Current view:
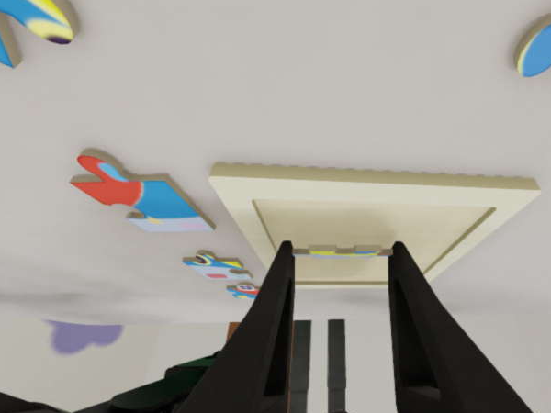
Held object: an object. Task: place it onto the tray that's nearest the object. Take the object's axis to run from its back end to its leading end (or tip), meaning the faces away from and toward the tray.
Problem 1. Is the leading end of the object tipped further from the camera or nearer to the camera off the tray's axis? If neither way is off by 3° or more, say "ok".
nearer
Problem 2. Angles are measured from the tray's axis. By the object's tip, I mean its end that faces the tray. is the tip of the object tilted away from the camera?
no
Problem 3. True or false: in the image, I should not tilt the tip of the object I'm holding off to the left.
False
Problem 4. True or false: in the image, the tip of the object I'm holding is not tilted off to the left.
True
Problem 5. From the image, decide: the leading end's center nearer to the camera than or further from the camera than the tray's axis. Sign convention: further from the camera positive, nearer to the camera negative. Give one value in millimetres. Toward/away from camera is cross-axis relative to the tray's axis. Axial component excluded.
-15.3
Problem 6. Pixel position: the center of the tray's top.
(362, 253)
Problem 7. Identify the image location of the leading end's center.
(343, 249)
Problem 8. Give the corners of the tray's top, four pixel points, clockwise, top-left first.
(249, 191), (498, 201), (413, 281), (290, 281)
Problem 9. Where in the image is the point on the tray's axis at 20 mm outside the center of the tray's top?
(365, 289)
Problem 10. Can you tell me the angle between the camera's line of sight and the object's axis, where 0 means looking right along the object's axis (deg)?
82°
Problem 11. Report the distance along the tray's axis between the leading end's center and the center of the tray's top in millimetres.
5.4 mm
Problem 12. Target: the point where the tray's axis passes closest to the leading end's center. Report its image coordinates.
(363, 262)
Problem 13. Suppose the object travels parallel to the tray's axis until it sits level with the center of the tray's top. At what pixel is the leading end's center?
(343, 239)
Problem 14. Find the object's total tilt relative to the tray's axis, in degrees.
20°
